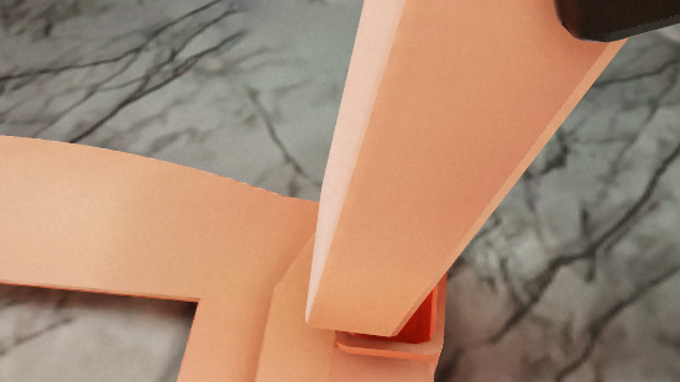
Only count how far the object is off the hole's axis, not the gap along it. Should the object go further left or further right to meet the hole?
right

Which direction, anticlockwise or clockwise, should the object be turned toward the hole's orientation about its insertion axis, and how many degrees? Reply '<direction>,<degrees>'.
clockwise,3

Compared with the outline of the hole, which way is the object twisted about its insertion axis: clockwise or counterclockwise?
It's twisted counterclockwise.

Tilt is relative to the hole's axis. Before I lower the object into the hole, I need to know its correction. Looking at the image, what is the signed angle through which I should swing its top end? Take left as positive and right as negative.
14°
